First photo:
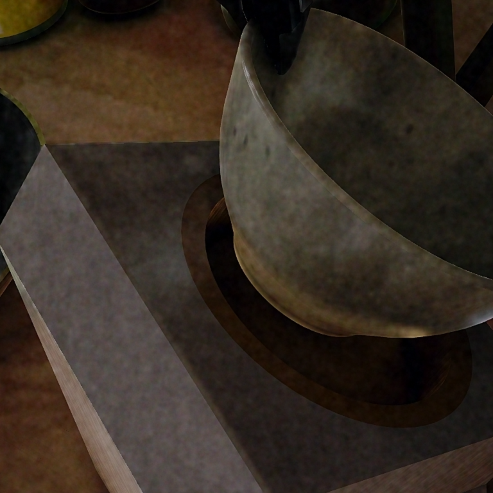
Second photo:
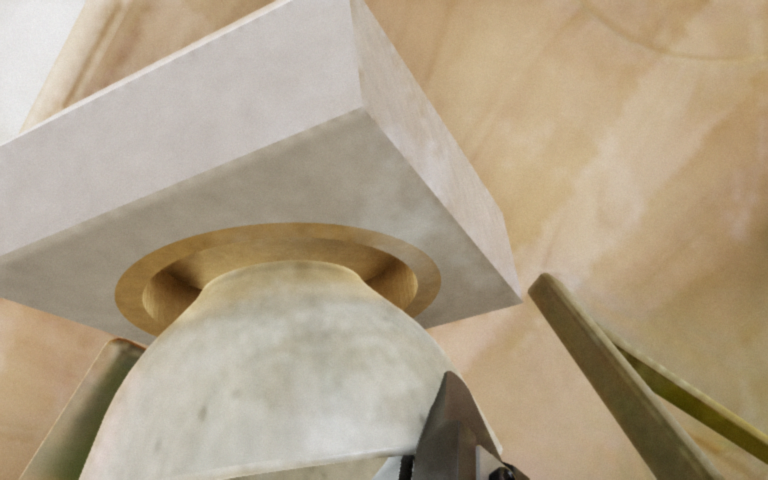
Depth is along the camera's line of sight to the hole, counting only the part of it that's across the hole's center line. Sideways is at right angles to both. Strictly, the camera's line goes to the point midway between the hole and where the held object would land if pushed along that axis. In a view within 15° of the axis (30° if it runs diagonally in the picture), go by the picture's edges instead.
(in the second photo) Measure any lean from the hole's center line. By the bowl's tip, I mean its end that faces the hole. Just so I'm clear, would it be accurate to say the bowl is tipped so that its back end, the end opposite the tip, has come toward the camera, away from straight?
No
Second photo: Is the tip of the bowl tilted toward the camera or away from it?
toward
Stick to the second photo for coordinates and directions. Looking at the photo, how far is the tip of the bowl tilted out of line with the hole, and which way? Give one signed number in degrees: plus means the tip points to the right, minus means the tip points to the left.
-2°
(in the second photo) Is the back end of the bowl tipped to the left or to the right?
right
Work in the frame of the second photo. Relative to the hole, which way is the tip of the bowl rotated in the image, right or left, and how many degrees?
Left, 2 degrees
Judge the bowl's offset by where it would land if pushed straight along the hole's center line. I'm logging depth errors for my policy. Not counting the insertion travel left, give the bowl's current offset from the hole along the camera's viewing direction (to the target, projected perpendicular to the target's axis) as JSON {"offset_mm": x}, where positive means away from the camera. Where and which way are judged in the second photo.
{"offset_mm": -11.5}
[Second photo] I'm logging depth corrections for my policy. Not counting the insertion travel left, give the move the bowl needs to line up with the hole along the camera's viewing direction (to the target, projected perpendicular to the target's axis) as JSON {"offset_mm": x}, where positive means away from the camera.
{"offset_mm": 11.5}
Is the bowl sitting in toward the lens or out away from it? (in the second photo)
in
